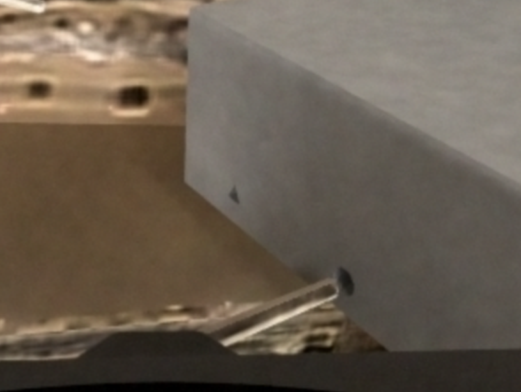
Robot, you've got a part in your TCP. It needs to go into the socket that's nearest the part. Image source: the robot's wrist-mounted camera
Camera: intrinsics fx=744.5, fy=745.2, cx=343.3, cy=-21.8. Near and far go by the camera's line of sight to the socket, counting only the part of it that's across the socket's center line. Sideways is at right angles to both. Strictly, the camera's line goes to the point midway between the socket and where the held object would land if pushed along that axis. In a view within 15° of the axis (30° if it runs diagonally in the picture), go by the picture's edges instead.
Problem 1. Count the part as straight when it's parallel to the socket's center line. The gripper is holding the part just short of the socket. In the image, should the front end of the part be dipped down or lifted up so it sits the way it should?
up
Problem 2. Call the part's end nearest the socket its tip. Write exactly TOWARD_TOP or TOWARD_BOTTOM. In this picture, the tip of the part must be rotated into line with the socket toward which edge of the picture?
TOWARD_TOP
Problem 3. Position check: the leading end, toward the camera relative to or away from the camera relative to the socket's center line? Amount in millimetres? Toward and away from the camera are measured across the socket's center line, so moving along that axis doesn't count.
0 mm
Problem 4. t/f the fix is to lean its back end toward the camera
true
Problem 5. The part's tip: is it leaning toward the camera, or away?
toward
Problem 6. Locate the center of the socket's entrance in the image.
(343, 281)
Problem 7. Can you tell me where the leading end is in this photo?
(335, 286)
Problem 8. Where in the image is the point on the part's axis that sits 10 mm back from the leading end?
(283, 307)
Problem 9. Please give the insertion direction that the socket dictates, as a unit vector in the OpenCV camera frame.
[0.72, -0.15, 0.68]
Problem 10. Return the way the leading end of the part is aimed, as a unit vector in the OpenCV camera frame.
[0.84, -0.14, 0.53]
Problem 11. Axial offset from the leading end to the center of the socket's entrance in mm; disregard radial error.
2 mm
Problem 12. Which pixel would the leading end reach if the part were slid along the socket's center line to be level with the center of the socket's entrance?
(342, 282)
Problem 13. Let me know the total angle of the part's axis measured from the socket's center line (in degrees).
11°
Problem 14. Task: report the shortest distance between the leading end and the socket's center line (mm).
0 mm
